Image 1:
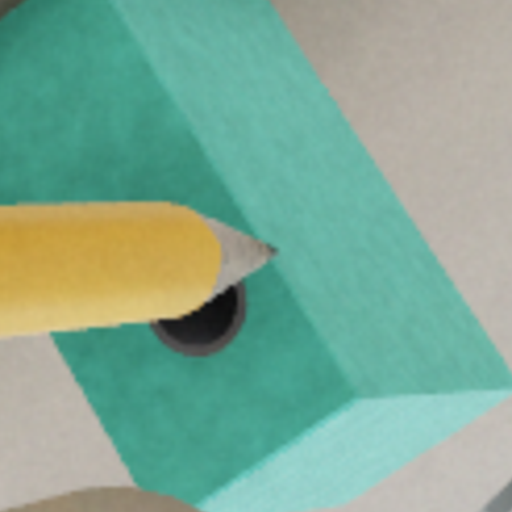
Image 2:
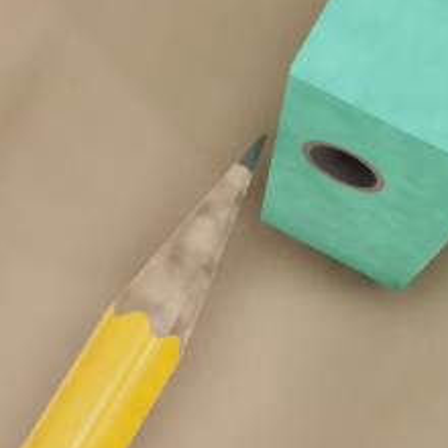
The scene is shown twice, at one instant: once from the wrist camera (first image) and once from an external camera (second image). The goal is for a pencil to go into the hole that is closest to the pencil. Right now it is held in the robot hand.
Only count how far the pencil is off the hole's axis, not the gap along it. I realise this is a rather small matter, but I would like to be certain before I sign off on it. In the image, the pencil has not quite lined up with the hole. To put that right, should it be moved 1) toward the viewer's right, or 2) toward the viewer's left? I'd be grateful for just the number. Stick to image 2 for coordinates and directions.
1

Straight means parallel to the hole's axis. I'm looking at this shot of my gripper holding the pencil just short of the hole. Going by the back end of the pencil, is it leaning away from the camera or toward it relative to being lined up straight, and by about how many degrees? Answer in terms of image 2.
Toward the camera, 3°

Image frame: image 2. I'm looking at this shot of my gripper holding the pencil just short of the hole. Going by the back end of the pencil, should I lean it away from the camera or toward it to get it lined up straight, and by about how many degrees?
Away from the camera, 3°

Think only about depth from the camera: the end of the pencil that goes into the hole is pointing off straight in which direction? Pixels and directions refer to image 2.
Away from the camera
